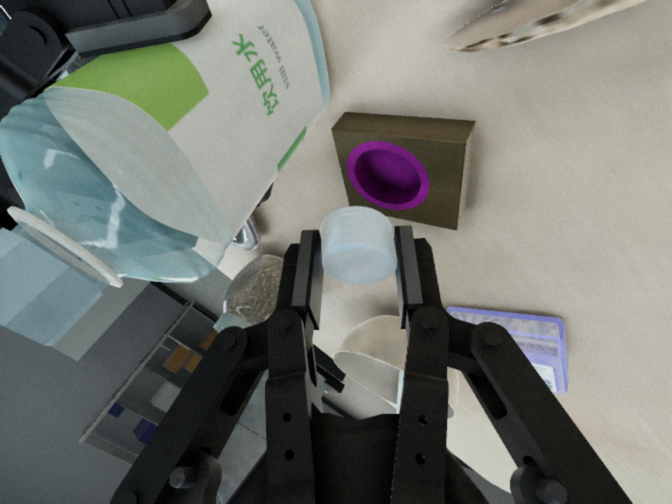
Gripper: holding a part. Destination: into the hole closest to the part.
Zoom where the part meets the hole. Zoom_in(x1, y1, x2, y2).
zoom_in(300, 120, 490, 310)
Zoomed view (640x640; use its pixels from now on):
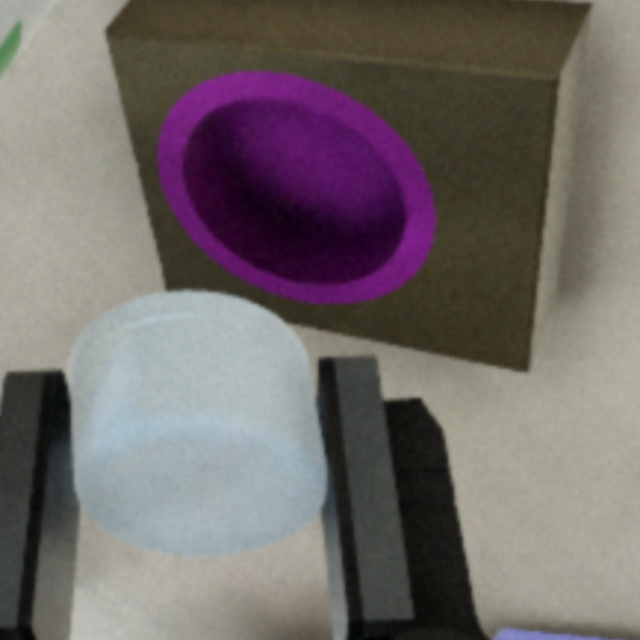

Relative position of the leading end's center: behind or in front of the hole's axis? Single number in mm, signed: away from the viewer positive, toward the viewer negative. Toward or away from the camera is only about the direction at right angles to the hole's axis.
-0.5

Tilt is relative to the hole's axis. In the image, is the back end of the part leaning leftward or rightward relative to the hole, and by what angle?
Rightward, 23°

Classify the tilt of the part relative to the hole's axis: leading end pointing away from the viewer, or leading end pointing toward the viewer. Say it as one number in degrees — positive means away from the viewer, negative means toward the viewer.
10

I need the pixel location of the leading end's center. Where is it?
(188, 372)

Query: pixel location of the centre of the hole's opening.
(290, 197)

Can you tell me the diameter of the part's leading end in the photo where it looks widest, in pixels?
241

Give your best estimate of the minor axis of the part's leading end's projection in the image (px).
154

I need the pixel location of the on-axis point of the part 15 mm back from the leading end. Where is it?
(187, 464)

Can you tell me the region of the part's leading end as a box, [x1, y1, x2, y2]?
[68, 289, 308, 443]

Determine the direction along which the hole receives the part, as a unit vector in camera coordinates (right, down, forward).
[0.45, -0.75, 0.49]

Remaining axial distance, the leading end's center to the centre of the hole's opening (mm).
37.0 mm

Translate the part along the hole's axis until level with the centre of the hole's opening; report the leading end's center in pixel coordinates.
(292, 196)

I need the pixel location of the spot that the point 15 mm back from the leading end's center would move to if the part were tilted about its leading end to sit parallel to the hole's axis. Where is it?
(138, 457)
